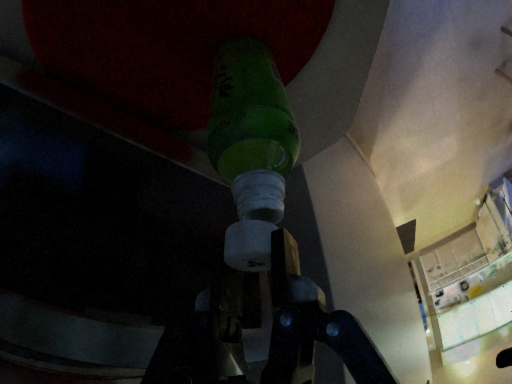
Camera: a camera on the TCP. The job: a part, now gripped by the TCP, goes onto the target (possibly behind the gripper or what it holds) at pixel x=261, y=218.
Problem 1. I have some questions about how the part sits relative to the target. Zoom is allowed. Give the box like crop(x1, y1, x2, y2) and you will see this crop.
crop(200, 190, 300, 290)
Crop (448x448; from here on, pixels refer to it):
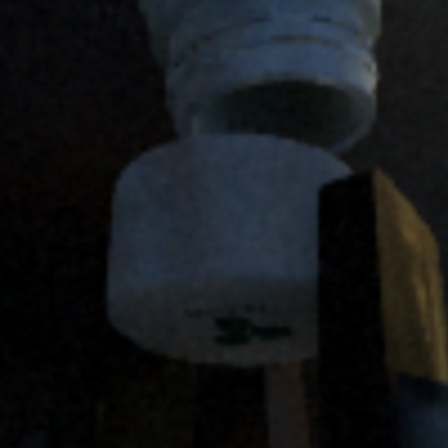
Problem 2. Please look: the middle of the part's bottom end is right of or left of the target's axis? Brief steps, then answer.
Leading end at [238, 193], target at [276, 126]
Gap along the axis ≈ 7.5 mm
Pushed straight on, it lands at [233, 138]
Its miss has a component of 43.9 px left
Scale that way ≈ 8.1 px/mm
Offset = 43.9 / 8.1 = 5.4 mm
Final answer: left
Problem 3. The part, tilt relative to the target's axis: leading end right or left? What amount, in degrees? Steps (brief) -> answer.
Leading end at [238, 193]
10 mm back along its center line: [237, 267]
If it were straight, that would be at [245, 269]
The difference has a component of 8.0 px left
At about 8.59 px/mm, that's 8.0 / 8.59 = 0.9 mm
Its back end leans asin(0.9 / 10) = 5° that way, so its leading end points right
Final answer: 5° right
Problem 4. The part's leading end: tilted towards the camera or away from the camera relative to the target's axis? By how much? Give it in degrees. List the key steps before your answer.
If it were straight, the part would be seen about 65° from end-on
It's seen about 62° from end-on
Its back end leans 65 - 62 = 3° towards the camera, so its leading end points away from the camera
Final answer: 3° away
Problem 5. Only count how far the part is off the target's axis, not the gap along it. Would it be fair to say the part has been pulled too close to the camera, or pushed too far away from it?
pushed
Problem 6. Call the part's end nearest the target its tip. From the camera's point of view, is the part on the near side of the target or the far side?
The far side.
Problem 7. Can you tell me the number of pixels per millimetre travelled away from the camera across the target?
3.9
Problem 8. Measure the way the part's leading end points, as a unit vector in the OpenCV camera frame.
[0.01, -0.78, 0.62]
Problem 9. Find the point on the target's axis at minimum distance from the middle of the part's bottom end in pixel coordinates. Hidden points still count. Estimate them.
[282, 181]
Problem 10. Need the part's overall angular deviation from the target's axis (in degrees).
6
